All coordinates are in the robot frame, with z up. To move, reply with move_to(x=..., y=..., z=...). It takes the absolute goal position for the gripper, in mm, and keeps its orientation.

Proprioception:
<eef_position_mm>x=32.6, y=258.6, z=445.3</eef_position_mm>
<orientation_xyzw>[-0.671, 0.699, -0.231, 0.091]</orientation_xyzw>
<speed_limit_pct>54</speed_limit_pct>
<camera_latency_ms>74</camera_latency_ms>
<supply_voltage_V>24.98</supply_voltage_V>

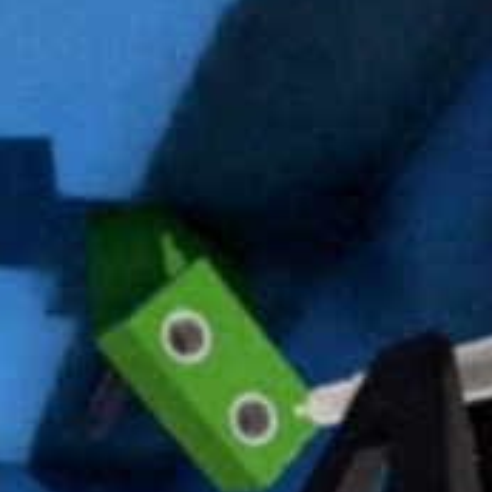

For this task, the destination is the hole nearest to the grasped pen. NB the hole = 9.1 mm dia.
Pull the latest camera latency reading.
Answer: 74 ms
